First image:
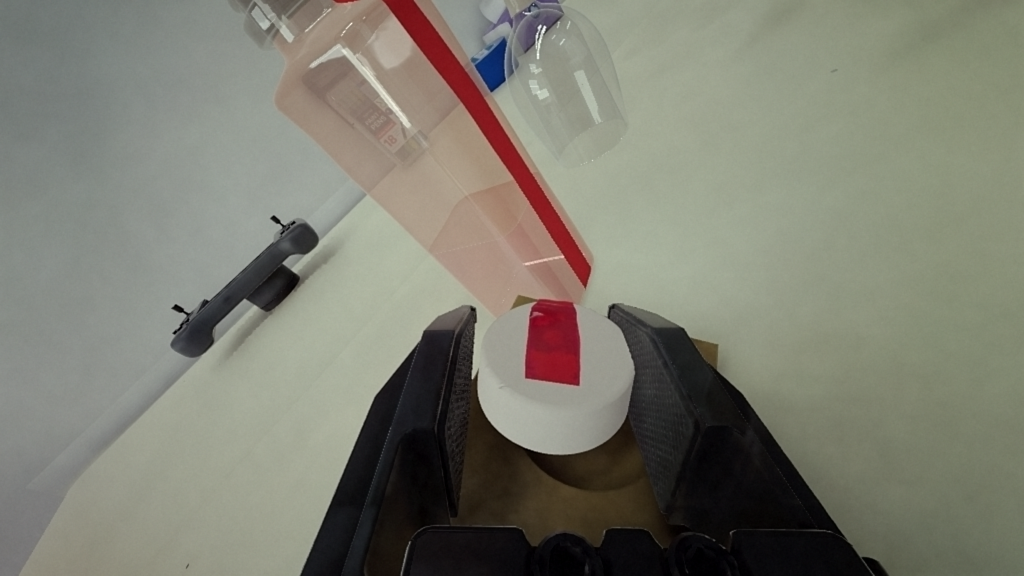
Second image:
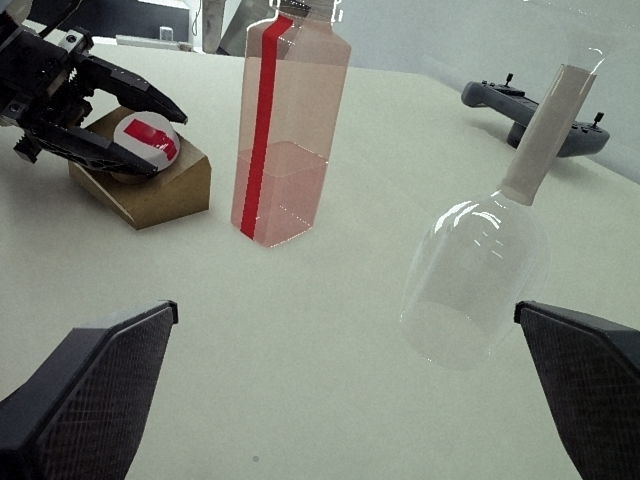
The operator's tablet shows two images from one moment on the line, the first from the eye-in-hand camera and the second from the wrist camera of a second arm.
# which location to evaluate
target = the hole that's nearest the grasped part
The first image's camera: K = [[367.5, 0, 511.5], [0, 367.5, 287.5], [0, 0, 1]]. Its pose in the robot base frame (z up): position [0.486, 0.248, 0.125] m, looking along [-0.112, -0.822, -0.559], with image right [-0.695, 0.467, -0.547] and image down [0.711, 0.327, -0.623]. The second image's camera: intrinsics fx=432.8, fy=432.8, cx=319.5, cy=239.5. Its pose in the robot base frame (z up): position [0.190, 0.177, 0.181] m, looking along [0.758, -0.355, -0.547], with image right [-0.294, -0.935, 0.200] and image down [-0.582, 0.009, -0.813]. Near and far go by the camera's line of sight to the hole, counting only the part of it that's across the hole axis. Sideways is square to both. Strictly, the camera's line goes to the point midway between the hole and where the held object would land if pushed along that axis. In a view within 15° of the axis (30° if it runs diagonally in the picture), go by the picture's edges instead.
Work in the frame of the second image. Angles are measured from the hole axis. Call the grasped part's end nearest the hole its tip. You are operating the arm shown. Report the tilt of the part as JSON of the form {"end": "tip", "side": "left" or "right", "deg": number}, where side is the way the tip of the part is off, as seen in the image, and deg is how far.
{"end": "tip", "side": "left", "deg": 2}

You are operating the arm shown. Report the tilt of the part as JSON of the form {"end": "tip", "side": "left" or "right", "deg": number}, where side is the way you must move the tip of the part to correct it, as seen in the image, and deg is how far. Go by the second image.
{"end": "tip", "side": "right", "deg": 2}

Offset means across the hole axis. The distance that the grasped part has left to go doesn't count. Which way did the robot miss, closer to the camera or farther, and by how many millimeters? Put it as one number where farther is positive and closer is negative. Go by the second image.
+2 mm

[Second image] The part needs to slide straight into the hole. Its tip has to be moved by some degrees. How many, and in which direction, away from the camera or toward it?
12 degrees, toward the camera.

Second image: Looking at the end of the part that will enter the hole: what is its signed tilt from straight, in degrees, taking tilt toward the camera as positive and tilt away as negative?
-12°
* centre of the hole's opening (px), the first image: (588, 405)
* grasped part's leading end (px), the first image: (552, 384)
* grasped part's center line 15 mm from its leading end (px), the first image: (557, 344)
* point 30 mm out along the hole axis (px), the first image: (597, 340)
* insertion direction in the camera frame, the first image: [0.09, 0.69, 0.72]
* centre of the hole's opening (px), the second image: (139, 159)
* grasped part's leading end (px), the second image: (149, 147)
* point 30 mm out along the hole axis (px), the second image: (120, 127)
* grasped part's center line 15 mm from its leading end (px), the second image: (143, 134)
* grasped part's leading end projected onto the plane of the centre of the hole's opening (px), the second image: (151, 151)
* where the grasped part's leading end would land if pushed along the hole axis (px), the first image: (552, 392)

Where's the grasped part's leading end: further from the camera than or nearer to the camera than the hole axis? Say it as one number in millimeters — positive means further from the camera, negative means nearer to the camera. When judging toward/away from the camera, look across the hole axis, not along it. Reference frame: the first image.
+3

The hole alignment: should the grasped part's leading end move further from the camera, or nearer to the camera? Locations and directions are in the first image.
nearer
